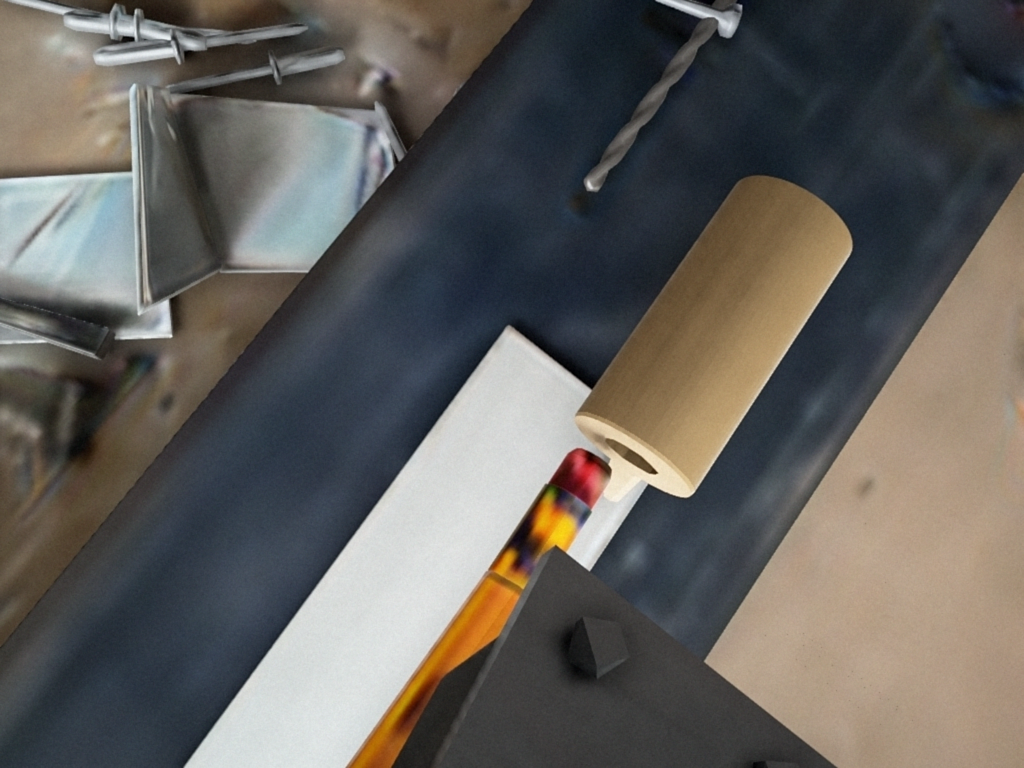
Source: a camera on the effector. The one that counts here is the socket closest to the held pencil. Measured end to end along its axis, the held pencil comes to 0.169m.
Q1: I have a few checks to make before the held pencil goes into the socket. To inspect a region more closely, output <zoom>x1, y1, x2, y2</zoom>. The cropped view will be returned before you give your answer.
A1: <zoom>490, 330, 780, 620</zoom>
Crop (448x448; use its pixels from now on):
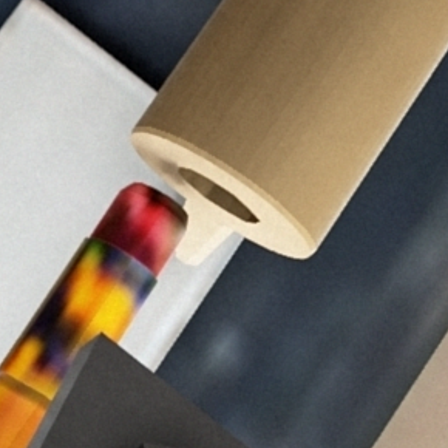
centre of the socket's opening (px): (218, 195)
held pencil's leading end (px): (162, 199)
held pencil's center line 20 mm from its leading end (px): (45, 368)
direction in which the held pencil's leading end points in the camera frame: [0.57, -0.77, 0.30]
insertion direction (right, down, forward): [0.57, -0.79, 0.20]
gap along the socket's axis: 3.1 mm
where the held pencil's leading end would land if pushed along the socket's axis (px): (180, 173)
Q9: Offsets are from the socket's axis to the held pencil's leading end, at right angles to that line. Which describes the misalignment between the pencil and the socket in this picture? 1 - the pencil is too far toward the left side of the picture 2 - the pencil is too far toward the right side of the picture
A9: 1
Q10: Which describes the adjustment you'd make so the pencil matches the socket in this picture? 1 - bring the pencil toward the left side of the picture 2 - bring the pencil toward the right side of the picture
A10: 2
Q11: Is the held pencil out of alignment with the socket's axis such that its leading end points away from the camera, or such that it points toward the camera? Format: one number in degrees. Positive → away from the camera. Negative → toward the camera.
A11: 6
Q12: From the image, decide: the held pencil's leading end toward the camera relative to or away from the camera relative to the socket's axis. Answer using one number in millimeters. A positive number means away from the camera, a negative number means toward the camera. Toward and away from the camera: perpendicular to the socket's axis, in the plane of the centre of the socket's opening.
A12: 1.5
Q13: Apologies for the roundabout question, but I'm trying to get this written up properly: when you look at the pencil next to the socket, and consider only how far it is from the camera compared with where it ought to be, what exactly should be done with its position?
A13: Move it closer to the camera
